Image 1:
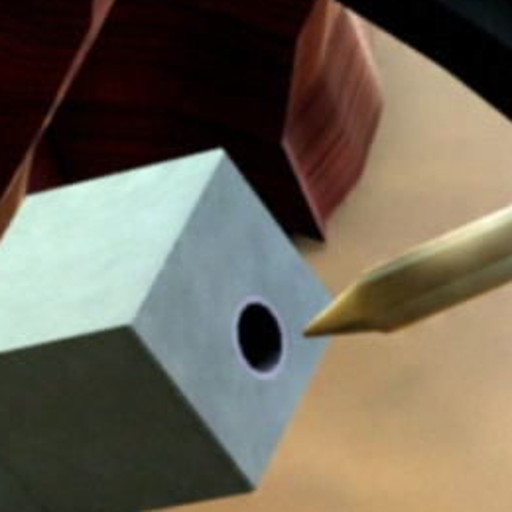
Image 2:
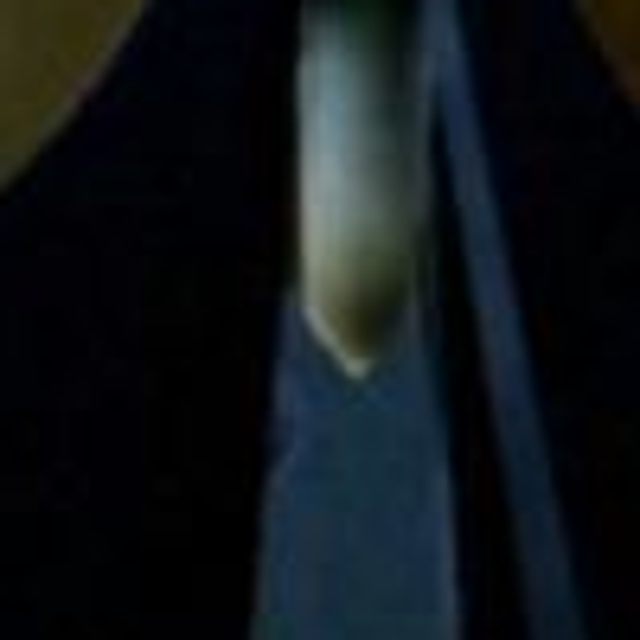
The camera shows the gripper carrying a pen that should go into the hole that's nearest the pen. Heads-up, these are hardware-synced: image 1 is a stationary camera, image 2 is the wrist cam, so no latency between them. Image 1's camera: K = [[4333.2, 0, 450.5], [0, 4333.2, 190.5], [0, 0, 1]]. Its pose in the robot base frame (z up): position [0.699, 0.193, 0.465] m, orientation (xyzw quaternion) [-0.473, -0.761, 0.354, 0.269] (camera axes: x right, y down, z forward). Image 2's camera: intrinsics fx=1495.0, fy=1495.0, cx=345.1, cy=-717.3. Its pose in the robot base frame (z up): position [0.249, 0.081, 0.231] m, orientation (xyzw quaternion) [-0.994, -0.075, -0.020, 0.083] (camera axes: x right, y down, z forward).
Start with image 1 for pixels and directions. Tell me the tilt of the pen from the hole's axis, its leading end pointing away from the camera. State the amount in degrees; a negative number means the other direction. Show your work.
If it were straight, the pen would be seen about 53° from end-on
It's seen about 58° from end-on
Its rear end leans 58 - 53 = 5° away from the camera, so its leading end points towards the camera
So: -5
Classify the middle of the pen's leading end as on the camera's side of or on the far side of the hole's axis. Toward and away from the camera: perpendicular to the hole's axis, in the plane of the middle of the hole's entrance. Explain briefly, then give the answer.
Image 1: leading end at (304, 334), hole at (259, 337)
Image 2: leading end at (358, 372), hole at (245, 417)
Let g be the gap along the axis, d the offset away from image 1's camera, and s the offset downward in image 1
s ≈ 0.8 mm
In image 1 it looks 6.2 mm out along the axis: 0.79 g + 0.61 d = 6.2
In image 2 it looks 9.2 mm across the axis (right is positive): -0.94 d + 0.34 s = 9.2
Solving: g = 15.2 mm, d = -9.5 mm
So: Camera's side
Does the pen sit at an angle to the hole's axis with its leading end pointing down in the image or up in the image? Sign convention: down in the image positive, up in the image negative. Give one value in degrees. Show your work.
Leading end at (304, 334)
30 mm back along its center line: (476, 259)
If it were straight, that would be at (477, 297)
The difference has a component of 37.6 px up in the image
At about 7.36 px/mm, that's 37.6 / 7.36 = 5.1 mm
Its rear end leans asin(5.1 / 30) = 10° that way, so its leading end points down in the image
So: +10
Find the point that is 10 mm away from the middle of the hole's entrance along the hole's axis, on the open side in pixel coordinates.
(314, 326)
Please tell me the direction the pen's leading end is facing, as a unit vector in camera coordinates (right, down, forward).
[-0.79, 0.35, 0.50]
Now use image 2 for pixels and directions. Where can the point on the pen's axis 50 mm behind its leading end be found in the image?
(362, 36)
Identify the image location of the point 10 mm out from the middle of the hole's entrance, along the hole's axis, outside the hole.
(258, 353)
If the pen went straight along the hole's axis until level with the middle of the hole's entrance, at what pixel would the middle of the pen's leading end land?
(333, 470)
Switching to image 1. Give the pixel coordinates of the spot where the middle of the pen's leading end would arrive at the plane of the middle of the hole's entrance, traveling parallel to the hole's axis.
(220, 351)
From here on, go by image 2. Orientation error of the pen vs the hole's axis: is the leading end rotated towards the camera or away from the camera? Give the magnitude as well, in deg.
Away, 8°
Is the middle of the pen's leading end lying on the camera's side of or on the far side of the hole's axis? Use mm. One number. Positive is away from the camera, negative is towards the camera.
-1.9
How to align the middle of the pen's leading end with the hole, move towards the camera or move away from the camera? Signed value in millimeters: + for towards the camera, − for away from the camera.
-1.9
